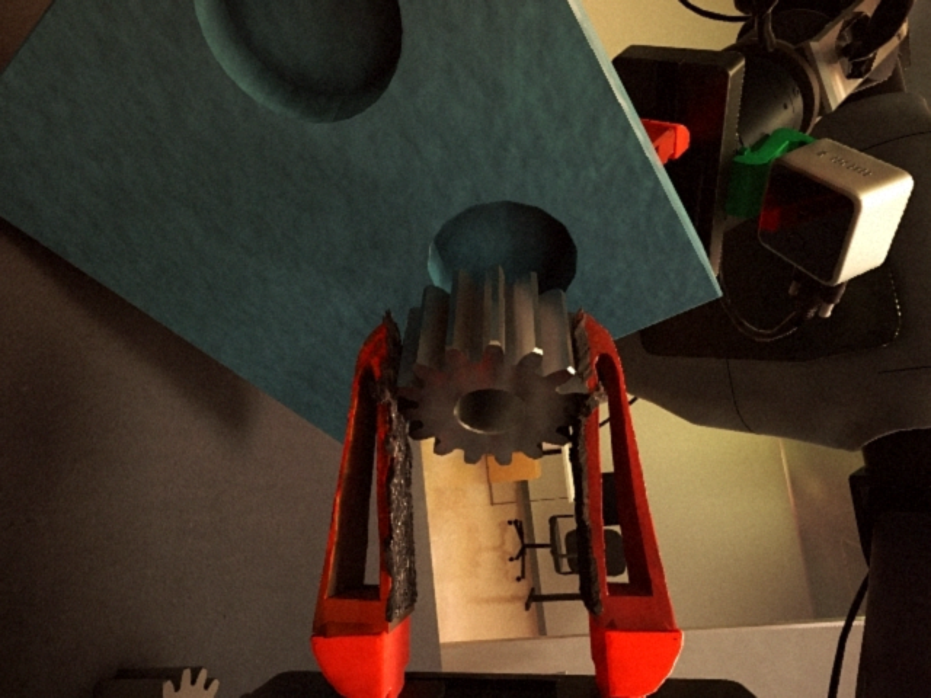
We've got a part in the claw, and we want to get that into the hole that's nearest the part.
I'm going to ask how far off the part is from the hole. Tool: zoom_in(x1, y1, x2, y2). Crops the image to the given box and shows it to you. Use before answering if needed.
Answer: zoom_in(290, 170, 640, 520)
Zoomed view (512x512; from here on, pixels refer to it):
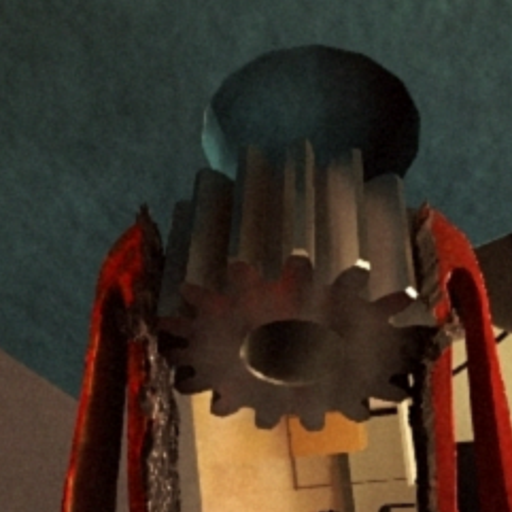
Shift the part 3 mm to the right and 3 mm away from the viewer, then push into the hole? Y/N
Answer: Yes. It's already straight, so go ahead.
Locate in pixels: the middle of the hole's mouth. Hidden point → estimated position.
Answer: [310, 140]
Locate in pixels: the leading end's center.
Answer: [295, 237]
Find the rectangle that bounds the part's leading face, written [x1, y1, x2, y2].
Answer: [172, 135, 420, 318]
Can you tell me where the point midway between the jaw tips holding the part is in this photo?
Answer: [288, 229]
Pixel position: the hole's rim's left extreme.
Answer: [201, 140]
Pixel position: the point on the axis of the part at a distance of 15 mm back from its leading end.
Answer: [294, 302]
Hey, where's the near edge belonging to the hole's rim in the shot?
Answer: [312, 44]
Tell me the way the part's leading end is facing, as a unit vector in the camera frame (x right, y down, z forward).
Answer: [0.04, -0.71, 0.71]
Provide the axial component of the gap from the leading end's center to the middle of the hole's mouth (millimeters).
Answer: 30
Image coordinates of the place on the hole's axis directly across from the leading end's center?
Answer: [310, 248]
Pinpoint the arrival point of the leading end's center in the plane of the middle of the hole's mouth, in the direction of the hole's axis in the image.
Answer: [297, 129]
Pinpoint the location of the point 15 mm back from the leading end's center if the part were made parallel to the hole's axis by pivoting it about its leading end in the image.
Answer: [294, 304]
